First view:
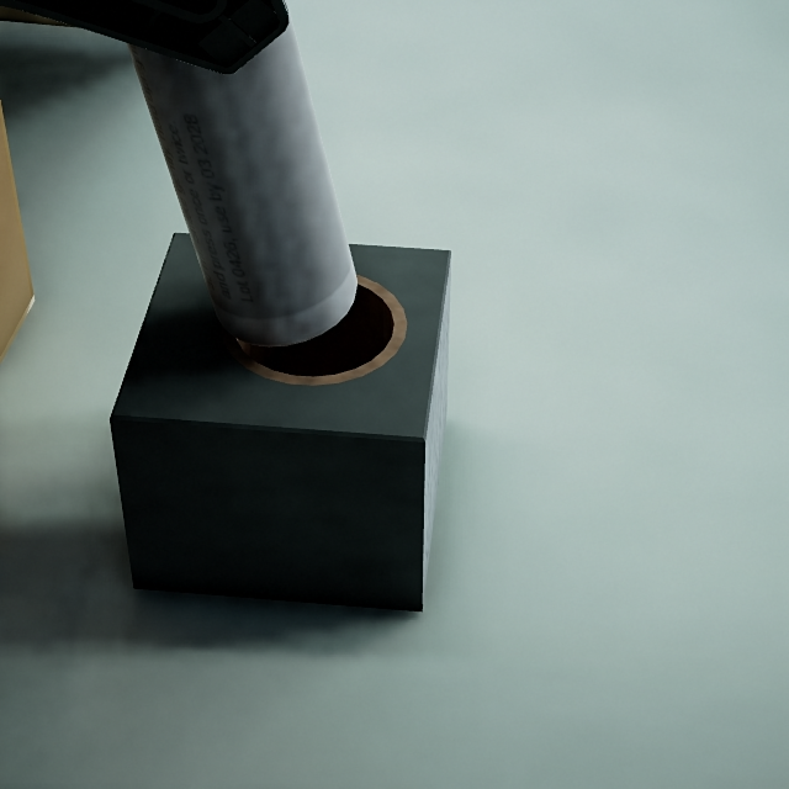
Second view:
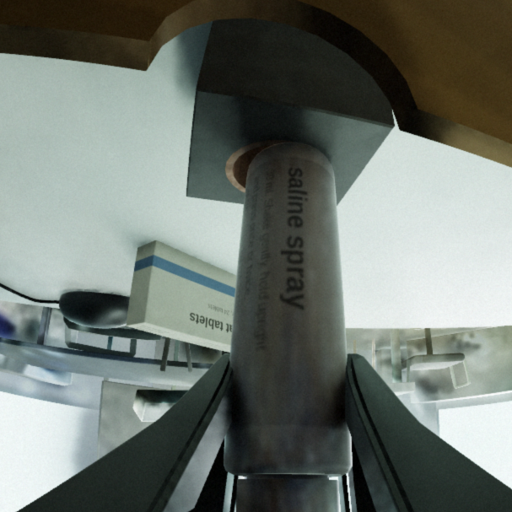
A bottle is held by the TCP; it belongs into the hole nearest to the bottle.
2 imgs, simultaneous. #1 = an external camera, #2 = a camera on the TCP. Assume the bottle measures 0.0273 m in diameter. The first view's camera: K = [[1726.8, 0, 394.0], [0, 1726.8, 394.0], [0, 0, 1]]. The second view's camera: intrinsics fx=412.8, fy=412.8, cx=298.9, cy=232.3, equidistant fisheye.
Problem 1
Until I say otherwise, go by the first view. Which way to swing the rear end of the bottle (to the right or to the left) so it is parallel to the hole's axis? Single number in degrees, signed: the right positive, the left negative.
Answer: 11
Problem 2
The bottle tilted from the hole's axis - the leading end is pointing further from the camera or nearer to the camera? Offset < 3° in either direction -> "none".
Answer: none
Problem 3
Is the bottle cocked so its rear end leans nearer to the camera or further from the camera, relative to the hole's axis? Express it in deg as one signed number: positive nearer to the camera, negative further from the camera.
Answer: 1
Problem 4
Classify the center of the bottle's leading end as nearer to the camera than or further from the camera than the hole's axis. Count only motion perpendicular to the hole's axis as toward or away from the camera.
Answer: Further
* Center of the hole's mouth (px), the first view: (314,324)
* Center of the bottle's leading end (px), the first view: (289,303)
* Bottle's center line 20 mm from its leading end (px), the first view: (264,220)
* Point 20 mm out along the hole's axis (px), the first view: (311,238)
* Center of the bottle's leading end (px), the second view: (290,171)
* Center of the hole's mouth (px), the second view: (277,173)
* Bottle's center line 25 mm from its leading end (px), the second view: (289,234)
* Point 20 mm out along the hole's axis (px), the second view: (275,227)
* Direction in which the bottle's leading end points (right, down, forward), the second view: [0.00, -0.80, 0.60]
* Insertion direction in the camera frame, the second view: [0.00, -0.90, 0.44]
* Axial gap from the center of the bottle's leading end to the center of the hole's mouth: 2.2 mm
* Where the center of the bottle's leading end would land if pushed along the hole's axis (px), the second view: (290,165)
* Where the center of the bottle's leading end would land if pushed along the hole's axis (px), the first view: (289,312)
